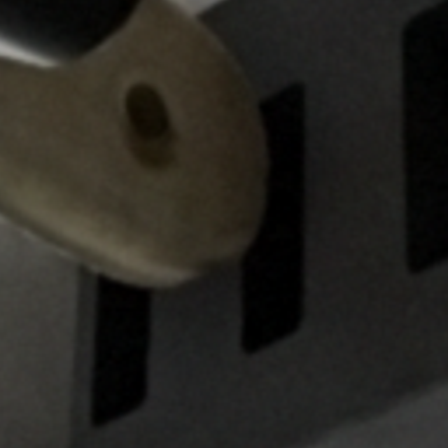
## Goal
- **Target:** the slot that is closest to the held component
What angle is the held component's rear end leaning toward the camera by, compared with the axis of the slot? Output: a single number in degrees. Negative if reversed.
+4

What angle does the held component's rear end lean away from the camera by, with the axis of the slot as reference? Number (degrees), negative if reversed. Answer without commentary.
-4

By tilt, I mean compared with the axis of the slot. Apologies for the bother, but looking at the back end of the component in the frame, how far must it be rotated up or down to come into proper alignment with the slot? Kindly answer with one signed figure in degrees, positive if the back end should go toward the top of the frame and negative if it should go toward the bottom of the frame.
-2°

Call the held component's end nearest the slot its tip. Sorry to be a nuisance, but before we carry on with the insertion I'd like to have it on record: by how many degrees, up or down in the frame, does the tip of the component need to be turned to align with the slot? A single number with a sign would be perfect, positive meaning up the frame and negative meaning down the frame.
+2°

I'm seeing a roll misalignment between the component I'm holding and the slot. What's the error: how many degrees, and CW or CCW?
4° CW
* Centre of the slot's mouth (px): (273, 215)
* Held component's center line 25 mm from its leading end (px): (69, 97)
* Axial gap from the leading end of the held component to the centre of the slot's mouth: 4.6 mm
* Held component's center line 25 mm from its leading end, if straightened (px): (57, 103)
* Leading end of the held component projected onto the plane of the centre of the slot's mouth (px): (275, 212)
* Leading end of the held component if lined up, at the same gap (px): (240, 198)
